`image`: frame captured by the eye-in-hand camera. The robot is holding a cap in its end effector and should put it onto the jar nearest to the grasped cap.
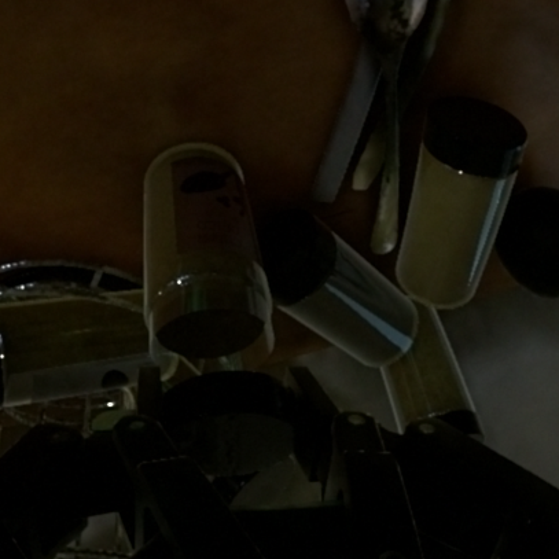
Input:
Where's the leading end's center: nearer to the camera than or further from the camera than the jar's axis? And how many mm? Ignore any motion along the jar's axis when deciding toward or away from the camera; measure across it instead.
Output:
8.5 mm further
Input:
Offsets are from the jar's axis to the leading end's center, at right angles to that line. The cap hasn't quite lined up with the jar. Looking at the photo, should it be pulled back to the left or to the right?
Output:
It should be pulled back to the left.
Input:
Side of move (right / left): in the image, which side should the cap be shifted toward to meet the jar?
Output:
Left
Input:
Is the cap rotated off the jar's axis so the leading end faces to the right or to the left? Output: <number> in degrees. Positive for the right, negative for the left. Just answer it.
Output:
1
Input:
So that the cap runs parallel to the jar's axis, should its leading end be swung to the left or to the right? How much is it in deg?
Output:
1° left
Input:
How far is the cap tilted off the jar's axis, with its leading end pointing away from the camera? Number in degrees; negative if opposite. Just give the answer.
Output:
2
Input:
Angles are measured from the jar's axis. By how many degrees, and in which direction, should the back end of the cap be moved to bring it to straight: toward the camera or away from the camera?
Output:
2°, away from the camera
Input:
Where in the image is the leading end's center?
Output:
[226, 409]
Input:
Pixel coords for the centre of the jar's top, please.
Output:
[209, 326]
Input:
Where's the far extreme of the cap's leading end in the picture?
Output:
[229, 441]
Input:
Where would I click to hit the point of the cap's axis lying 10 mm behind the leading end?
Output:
[229, 437]
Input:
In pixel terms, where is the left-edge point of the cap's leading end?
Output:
[157, 415]
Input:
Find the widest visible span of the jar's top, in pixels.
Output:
113
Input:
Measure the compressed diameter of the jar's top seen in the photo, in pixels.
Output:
70
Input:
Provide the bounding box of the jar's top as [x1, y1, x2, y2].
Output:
[153, 288, 265, 358]
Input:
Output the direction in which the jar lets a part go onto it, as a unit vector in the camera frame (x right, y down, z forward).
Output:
[-0.04, -0.75, 0.66]
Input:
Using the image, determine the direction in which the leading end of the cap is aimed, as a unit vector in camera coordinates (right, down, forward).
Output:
[-0.01, -0.73, 0.68]
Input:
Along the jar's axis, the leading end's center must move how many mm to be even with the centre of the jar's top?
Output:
26.9 mm
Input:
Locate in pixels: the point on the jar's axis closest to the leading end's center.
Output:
[217, 397]
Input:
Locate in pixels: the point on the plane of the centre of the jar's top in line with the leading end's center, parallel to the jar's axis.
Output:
[218, 341]
